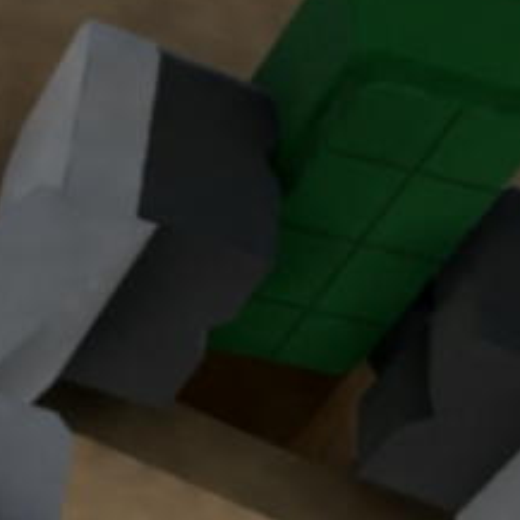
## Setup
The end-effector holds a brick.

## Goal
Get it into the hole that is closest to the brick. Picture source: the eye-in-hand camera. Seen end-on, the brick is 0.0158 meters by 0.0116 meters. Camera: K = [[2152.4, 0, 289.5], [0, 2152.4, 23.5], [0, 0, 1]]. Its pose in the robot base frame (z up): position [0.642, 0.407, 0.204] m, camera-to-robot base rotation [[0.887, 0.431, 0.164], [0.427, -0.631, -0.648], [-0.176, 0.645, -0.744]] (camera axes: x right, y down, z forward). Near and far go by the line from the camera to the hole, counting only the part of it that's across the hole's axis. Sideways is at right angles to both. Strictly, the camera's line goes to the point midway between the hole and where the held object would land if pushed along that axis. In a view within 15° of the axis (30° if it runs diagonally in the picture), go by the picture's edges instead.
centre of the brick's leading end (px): (255, 307)
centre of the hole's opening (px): (260, 353)
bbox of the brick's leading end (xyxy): [156, 224, 352, 383]
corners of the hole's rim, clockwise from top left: (168, 230), (385, 331), (356, 482), (123, 378)
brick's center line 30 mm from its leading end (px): (447, 47)
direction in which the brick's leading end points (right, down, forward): [-0.43, 0.65, 0.63]
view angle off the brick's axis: 45 degrees
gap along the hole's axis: 3.0 mm
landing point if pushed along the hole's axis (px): (239, 328)
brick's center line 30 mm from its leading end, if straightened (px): (446, 56)
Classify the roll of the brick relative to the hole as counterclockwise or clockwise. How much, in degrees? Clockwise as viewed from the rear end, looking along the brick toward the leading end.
counterclockwise, 15 degrees
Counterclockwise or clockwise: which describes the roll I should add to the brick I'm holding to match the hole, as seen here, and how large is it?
Clockwise, 15°.
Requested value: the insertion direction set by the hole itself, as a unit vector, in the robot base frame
[0.00, -1.00, 0.00]
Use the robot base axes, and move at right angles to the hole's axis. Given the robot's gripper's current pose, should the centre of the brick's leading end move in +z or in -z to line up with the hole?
+z
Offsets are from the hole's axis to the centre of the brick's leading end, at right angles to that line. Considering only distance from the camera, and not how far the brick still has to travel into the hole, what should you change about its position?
Move it closer to the camera
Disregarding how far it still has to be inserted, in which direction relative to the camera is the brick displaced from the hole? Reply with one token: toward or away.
away
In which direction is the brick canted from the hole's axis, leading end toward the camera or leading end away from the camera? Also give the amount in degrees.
toward, 2 degrees
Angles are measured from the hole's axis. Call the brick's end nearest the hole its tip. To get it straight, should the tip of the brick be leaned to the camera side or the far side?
Lean it 2° to the far side.
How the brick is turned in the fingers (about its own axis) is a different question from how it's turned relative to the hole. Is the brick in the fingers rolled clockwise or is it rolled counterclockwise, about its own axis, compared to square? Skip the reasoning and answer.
counterclockwise
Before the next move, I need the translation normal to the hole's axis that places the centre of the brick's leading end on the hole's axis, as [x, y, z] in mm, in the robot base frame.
[2.1, 0.0, 1.4]
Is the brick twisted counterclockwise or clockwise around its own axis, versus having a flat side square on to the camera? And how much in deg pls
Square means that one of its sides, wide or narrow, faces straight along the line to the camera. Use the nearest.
counterclockwise, 32 degrees
